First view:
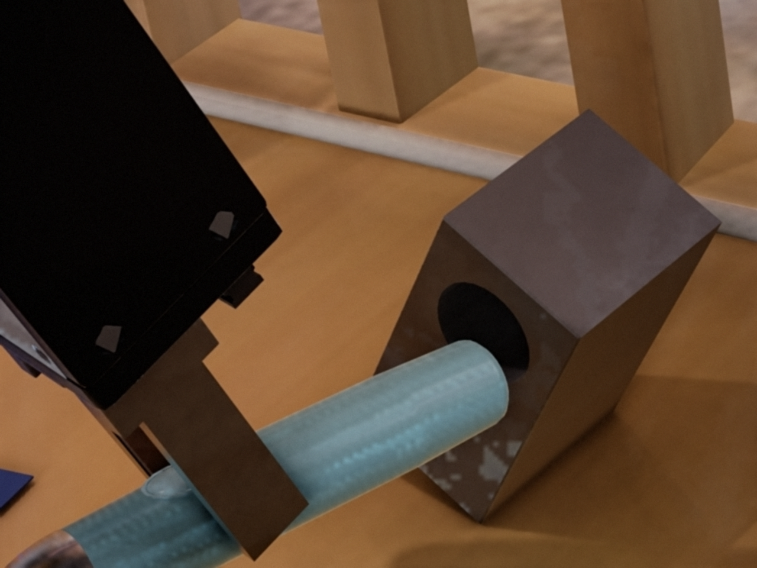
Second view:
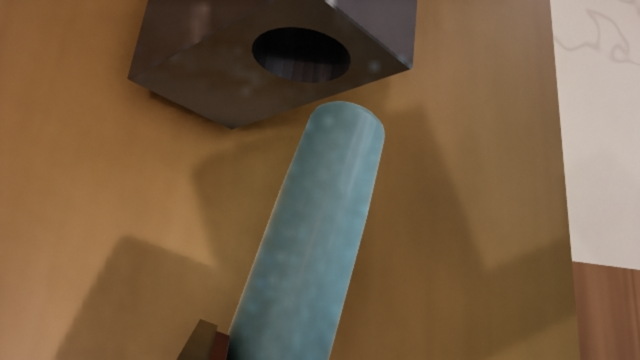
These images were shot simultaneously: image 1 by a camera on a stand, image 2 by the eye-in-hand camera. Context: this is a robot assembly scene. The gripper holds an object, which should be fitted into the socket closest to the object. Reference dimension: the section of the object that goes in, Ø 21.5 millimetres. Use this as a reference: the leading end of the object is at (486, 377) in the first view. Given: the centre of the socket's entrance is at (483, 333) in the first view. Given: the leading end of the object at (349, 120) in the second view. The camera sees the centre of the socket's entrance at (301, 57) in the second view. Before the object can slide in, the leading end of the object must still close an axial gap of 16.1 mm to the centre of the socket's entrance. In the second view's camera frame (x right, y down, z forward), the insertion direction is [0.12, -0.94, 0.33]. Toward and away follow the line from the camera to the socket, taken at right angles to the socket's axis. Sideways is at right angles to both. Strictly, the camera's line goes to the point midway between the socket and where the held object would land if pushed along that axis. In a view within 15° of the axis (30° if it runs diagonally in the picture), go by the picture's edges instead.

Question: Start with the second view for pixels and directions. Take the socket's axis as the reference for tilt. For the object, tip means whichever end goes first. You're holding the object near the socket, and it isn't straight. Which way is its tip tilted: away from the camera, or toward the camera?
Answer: away
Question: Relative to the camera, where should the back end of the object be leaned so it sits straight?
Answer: Away from the camera
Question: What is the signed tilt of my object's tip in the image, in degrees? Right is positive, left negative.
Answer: 10°
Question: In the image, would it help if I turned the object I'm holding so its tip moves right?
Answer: No
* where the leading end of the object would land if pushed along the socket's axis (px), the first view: (531, 341)
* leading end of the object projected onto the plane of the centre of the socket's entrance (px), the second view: (355, 65)
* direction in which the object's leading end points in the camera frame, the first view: [0.79, -0.36, 0.50]
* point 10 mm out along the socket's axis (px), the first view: (454, 356)
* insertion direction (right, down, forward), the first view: [0.65, -0.49, 0.59]
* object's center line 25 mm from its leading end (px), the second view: (322, 204)
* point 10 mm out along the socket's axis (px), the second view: (296, 90)
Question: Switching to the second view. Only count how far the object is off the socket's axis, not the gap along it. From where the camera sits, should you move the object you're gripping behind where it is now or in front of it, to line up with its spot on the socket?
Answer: In front
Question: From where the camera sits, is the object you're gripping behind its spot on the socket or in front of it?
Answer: Behind
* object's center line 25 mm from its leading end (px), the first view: (395, 421)
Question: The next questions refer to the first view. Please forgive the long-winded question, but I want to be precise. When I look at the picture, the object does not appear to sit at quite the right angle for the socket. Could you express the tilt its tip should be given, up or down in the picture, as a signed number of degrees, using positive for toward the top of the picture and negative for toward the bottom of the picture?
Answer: +11°
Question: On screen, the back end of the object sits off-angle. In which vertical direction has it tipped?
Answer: Up
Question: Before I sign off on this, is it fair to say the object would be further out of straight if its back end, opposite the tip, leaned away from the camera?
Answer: Yes
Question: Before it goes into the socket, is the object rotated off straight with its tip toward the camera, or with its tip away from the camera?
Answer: It's rotated with its tip toward the camera.
